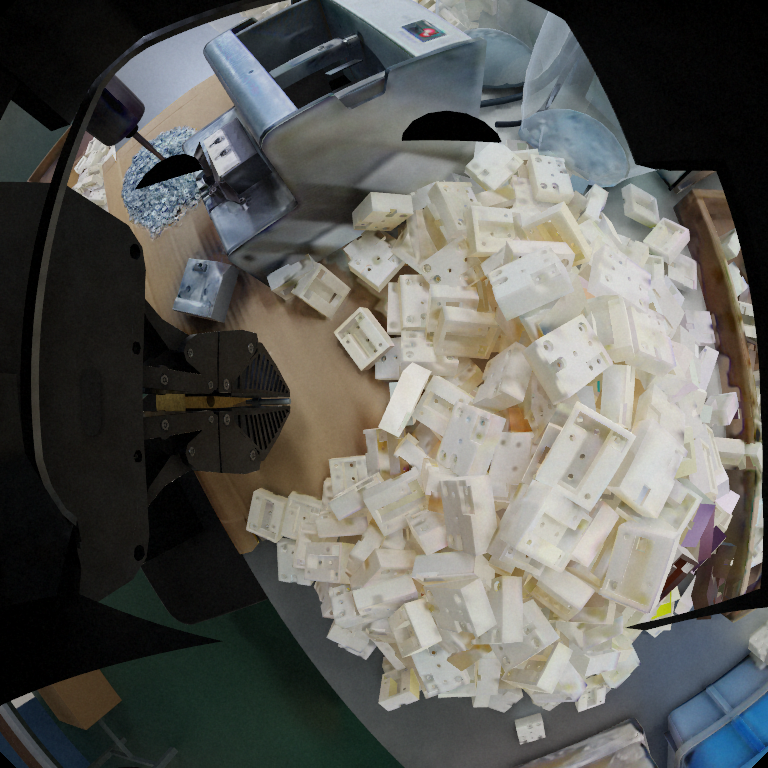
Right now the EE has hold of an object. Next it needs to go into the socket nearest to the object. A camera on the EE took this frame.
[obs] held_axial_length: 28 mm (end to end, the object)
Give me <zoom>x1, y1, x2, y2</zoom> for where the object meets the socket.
<zoom>180, 350, 310, 480</zoom>
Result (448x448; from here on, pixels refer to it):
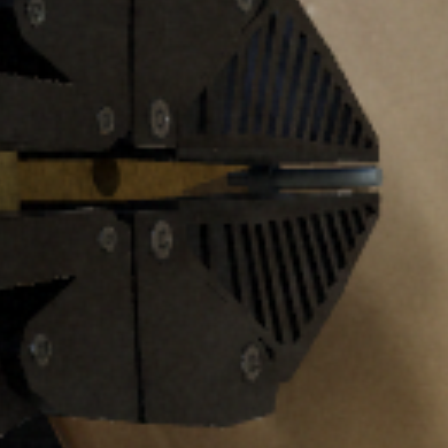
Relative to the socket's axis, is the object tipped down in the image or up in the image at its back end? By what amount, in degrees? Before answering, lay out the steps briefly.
Leading end at (230, 178)
20 mm back along its center line: (334, 178)
If it were straight, that would be at (333, 165)
The difference has a component of 13.1 px down in the image
At about 6.05 px/mm, that's 13.1 / 6.05 = 2.2 mm
Its back end leans asin(2.2 / 20) = 6° that way, so its leading end points up in the image
=> 6° down
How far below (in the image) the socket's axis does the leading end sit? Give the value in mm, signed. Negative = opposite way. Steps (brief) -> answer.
Leading end at (230, 178), socket at (105, 173)
Gap along the axis ≈ 27.3 mm
Pushed straight in, it lands at (103, 195)
Its miss has a component of 21.6 px down in the image
Scale that way ≈ 5.56 px/mm
Offset = 21.6 / 5.56 = 3.9 mm
=> 3.9
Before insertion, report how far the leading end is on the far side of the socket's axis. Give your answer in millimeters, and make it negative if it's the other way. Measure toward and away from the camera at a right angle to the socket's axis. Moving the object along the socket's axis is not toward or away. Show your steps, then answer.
Leading end at (230, 178), socket at (105, 173)
Gap along the axis ≈ 27.3 mm
Pushed straight in, it lands at (103, 195)
Its miss has a component of 5.8 px closer to the camera
Scale that way ≈ 3.07 px/mm
Offset = 5.8 / 3.07 = 1.9 mm
=> -1.9
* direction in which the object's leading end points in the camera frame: [-0.99, 0.02, 0.13]
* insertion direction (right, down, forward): [-0.98, 0.13, 0.13]
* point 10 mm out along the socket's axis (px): (150, 167)
